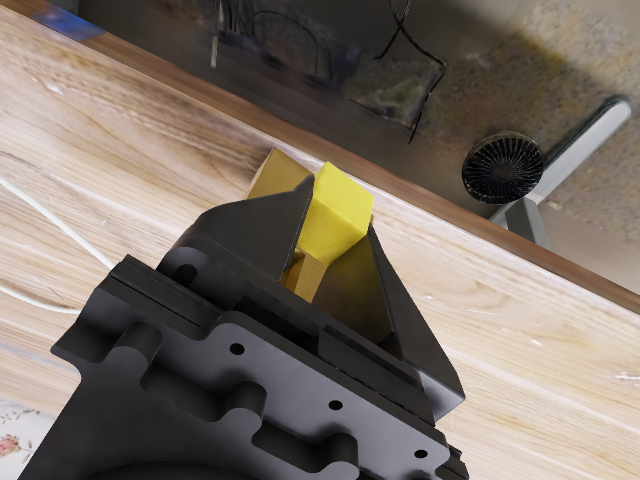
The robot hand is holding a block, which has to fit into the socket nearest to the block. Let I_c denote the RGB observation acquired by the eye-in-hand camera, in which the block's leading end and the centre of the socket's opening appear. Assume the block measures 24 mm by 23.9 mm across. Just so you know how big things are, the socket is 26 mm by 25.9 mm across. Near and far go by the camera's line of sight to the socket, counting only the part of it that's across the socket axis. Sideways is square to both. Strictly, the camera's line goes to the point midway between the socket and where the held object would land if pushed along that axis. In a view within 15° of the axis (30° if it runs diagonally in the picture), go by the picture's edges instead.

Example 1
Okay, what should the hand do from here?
Roll the block 3° anticlockwise, as seen from its back end. Move the block 1.6 mm toward the top of the picture and 3.5 mm further from the camera. Then push it straight in.
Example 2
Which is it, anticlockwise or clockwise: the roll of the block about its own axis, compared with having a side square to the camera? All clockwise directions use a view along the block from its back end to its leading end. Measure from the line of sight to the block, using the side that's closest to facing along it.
Anticlockwise
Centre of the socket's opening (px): (276,260)
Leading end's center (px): (310,231)
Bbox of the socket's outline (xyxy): [242, 226, 305, 295]
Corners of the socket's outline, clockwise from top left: (261,226), (305,254), (293,295), (242,266)
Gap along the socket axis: 29.8 mm
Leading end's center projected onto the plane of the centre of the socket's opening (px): (275,266)
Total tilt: 1°
